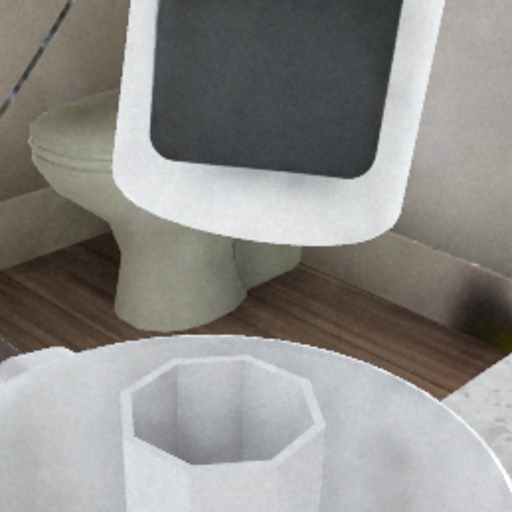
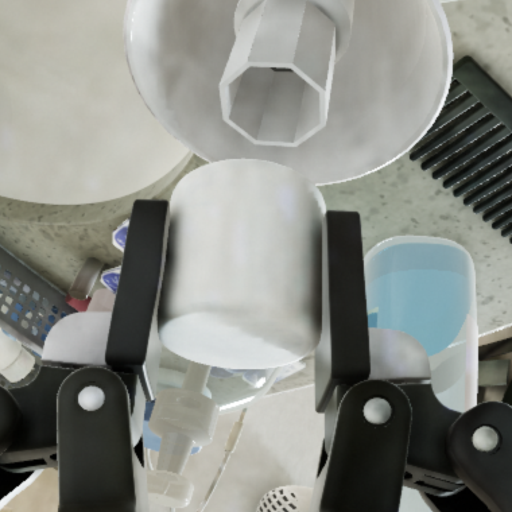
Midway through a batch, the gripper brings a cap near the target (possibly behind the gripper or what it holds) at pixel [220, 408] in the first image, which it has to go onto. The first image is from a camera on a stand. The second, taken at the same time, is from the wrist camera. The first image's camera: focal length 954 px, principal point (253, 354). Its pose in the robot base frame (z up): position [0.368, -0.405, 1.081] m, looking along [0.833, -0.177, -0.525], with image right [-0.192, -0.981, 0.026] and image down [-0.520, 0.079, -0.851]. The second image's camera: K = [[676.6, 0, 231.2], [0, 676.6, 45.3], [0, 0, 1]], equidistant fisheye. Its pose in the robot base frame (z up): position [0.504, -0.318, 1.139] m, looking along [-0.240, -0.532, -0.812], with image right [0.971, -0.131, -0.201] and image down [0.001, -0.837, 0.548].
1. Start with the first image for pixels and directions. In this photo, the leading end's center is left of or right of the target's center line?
Right
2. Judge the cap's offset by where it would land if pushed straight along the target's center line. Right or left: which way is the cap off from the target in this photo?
It's off to the right.
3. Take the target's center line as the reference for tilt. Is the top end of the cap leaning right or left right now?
Right
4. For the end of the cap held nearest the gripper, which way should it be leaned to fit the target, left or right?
left
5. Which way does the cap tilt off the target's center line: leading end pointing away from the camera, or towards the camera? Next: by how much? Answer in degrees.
Towards, 8 deg
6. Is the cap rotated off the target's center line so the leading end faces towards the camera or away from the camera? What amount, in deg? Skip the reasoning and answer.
Towards, 8 deg
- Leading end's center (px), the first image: (254, 203)
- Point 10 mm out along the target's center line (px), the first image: (220, 346)
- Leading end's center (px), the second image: (248, 202)
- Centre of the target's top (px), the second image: (272, 105)
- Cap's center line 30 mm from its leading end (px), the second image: (239, 323)
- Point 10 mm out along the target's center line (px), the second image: (266, 131)
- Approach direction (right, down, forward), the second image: [0.20, -0.55, 0.81]
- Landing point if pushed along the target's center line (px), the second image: (270, 117)
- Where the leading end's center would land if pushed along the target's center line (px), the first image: (248, 410)
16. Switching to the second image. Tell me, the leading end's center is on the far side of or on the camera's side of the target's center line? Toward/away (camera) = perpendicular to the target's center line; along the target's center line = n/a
Far side
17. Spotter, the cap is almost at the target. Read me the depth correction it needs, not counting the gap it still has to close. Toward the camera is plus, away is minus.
+3.9 mm
